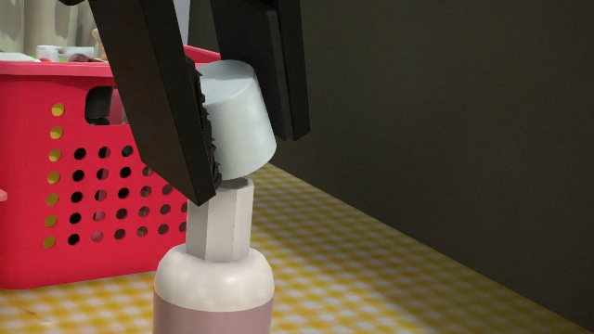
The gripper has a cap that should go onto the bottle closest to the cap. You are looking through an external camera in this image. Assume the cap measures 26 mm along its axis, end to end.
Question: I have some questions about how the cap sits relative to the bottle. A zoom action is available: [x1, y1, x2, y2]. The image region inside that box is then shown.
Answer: [140, 30, 310, 200]
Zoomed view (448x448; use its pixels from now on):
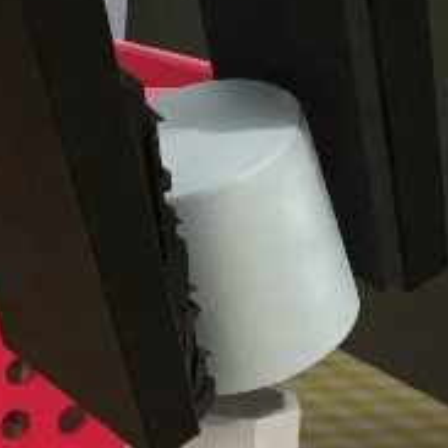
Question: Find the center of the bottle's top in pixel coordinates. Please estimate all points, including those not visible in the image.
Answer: (214, 396)
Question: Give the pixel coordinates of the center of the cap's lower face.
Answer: (250, 329)
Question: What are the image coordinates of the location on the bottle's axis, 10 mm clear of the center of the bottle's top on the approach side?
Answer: (221, 312)
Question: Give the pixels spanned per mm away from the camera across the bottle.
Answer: 2.1
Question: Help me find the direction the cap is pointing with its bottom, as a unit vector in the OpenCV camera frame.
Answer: [0.23, 0.80, 0.55]
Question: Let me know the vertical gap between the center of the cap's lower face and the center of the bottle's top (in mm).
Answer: 8.4 mm
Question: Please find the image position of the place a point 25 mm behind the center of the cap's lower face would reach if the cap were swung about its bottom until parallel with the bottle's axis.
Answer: (266, 112)
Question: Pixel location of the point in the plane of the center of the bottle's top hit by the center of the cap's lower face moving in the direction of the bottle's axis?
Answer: (244, 401)
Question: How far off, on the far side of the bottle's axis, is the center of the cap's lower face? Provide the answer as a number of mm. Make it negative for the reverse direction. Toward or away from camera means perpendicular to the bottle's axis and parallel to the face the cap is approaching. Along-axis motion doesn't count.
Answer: -1.1
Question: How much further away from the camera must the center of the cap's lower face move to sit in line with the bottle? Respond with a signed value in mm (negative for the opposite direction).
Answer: 1.1
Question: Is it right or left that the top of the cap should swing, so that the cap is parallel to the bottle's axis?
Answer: right
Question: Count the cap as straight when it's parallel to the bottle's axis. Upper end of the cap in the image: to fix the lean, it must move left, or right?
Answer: right
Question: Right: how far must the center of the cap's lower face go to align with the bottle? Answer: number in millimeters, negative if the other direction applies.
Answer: -3.5
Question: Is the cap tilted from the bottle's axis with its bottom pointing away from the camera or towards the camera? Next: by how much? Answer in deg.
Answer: away, 21 deg
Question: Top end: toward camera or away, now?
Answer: toward
